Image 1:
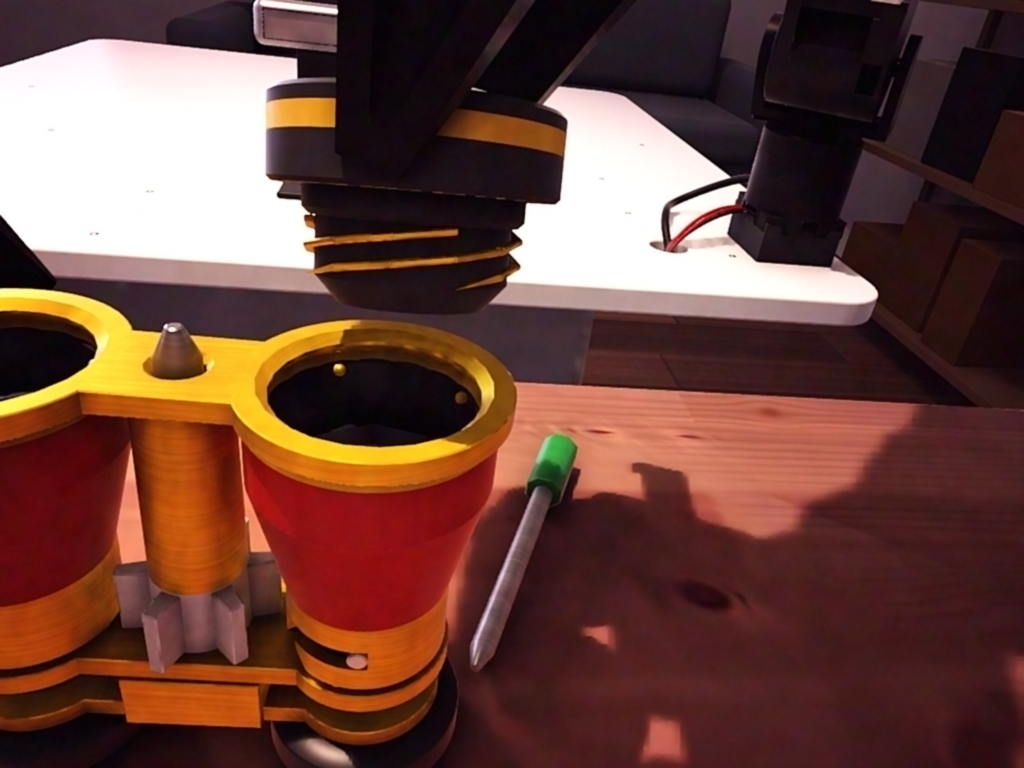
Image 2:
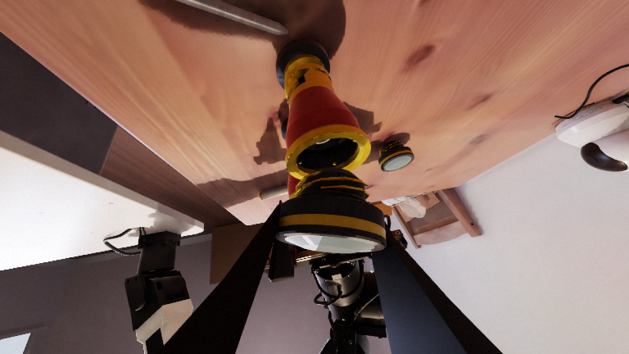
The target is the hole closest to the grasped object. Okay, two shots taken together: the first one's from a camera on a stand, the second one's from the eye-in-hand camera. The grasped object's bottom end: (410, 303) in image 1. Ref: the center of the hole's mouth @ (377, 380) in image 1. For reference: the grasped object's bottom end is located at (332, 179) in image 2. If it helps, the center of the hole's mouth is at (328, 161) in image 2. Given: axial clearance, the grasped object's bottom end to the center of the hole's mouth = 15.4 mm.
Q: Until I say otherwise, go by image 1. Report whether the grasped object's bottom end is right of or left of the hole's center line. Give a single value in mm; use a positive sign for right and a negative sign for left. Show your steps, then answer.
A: Leading end at (410, 303), hole at (377, 380)
Gap along the axis ≈ 15.4 mm
Pushed straight in, it lands at (406, 375)
Its miss has a component of 29.0 px right
Scale that way ≈ 5.23 px/mm
Offset = 29.0 / 5.23 = 5.5 mm
Final answer: 5.5
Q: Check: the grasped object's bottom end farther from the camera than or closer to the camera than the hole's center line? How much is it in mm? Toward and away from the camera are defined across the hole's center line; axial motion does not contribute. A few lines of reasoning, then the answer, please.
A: Image 1: leading end at (410, 303), hole at (377, 380)
Image 2: leading end at (332, 179), hole at (328, 161)
Let g be the gap along the axis, d the offset away from image 1's camera, and s the offset to the right in image 1
s ≈ 5.5 mm
In image 1 it looks 14.4 mm out along the axis: 0.87 g + 0.5 d - 0.01 s = 14.4
In image 2 it looks -0.8 mm across the axis (right is positive): -0.97 d + 0.23 s = -0.8
Solving: g = 15.4 mm, d = 2.1 mm
Final answer: 2.1 mm farther
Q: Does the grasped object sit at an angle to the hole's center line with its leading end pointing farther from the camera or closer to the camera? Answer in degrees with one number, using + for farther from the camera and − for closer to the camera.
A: -17
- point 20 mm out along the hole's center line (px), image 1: (380, 283)
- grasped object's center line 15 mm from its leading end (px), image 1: (414, 221)
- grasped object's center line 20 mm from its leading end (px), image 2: (330, 213)
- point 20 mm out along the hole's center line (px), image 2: (336, 189)
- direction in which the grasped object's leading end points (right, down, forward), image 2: [0.10, -0.88, 0.46]
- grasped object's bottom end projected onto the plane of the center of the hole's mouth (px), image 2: (326, 157)
